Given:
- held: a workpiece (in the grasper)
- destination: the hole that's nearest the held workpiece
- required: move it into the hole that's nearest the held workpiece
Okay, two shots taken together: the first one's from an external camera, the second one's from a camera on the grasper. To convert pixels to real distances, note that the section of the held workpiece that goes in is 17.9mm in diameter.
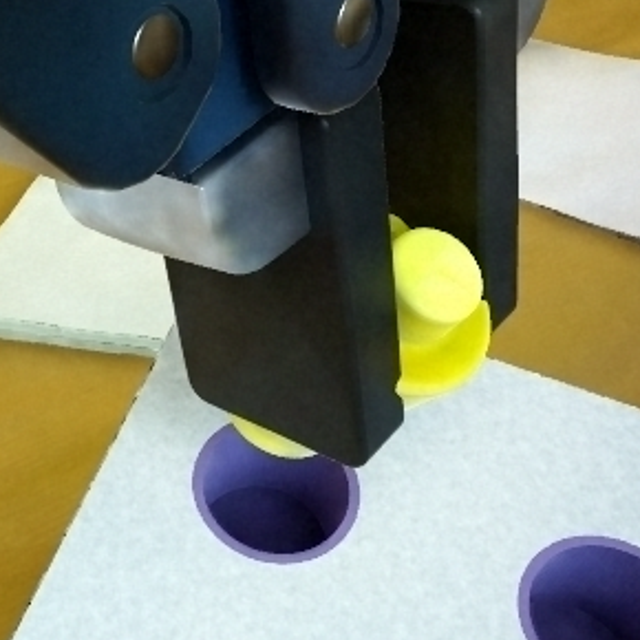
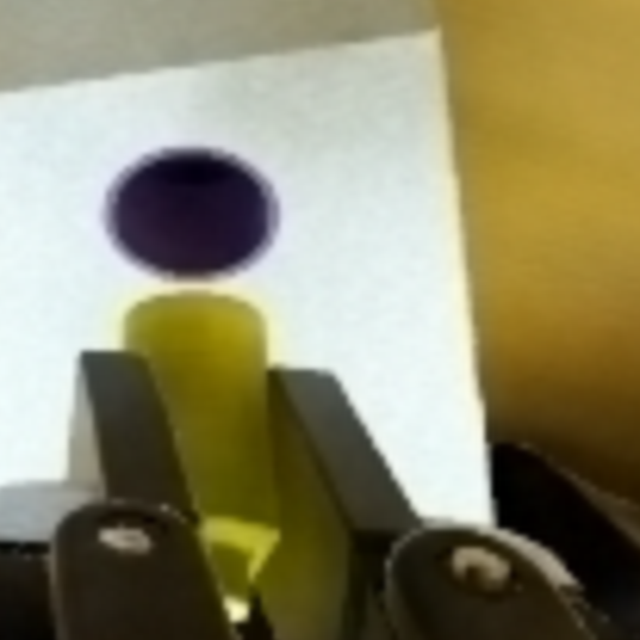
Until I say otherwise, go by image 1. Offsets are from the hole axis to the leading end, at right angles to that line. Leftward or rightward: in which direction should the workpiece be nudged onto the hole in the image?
Rightward
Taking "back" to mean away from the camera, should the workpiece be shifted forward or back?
forward
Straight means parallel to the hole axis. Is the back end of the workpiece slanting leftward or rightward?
It slants rightward.
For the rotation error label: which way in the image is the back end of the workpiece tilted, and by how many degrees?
Right, 20°
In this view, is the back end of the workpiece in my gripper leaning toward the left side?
No
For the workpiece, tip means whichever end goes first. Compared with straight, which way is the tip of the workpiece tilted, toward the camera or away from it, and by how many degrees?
Away from the camera, 5°
